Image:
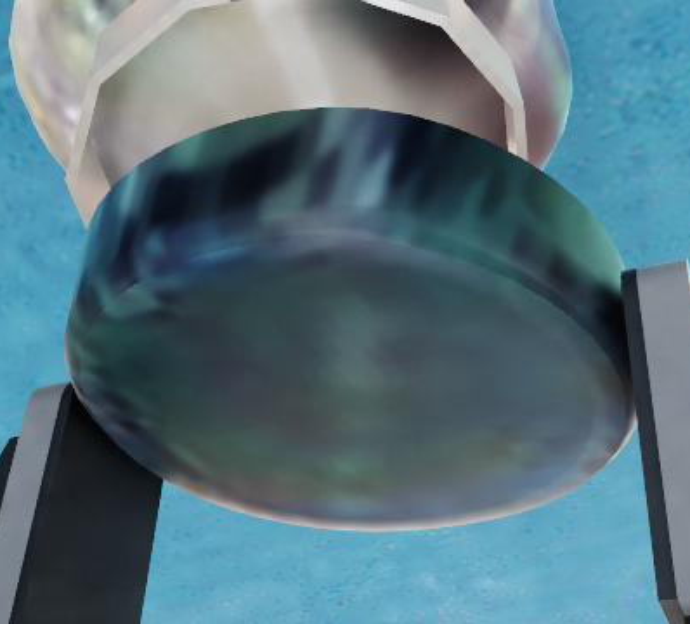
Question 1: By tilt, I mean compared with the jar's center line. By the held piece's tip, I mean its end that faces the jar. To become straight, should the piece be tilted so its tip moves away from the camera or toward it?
It should be tilted so its tip moves away from the camera.

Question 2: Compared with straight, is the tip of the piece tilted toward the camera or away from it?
The tip is tilted 11° toward the camera.

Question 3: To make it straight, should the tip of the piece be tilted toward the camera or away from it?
The tip should be tilted 11° away from the camera.

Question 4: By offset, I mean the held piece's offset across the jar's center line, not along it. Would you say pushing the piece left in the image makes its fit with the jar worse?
No

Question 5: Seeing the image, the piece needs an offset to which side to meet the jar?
The left

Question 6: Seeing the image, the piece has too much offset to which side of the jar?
The right

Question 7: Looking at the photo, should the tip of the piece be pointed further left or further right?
It should be pointed further left.

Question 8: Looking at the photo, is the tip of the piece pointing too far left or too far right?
It's pointing too far right.

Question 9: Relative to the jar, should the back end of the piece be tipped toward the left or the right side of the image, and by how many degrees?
Toward the right side, 5 degrees

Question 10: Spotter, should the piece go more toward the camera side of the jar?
Yes
